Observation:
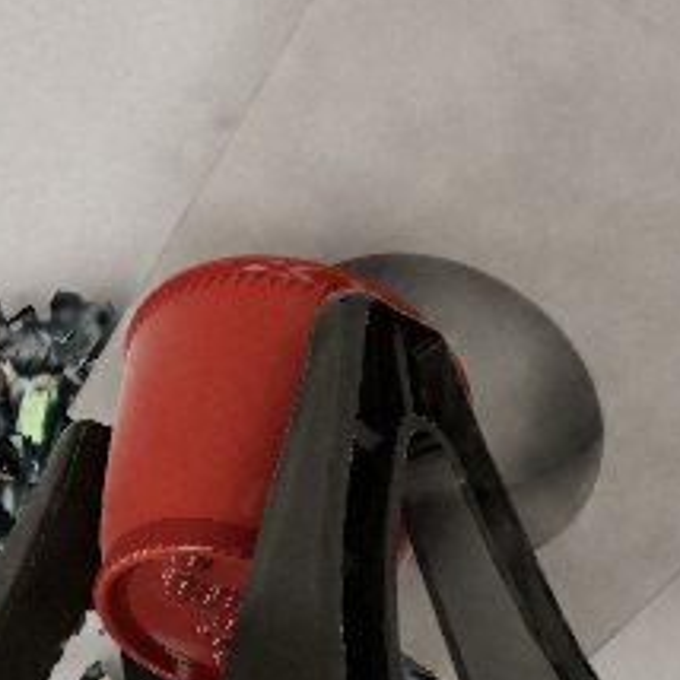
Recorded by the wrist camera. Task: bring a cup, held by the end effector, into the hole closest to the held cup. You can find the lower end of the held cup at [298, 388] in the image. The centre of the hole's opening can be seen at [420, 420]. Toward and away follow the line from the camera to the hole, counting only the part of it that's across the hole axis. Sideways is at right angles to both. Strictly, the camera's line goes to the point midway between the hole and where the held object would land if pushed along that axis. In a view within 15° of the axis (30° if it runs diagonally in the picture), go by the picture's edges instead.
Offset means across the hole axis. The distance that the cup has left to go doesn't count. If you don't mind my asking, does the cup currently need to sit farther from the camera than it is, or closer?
farther
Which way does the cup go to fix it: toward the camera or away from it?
Away from the camera, 3 mm.
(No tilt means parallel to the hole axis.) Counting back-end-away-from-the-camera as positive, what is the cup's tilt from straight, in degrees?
11 degrees
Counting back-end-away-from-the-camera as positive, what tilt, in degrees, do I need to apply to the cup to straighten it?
-11 degrees
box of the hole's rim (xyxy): [250, 254, 603, 570]
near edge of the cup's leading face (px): [369, 277]
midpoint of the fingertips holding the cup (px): [242, 382]
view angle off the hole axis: 35°
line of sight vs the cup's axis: 48°
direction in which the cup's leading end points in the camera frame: [0.20, -0.69, 0.69]
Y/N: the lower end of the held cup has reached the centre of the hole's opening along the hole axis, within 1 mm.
no
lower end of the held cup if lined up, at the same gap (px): [393, 471]
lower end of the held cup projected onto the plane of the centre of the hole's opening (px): [331, 342]
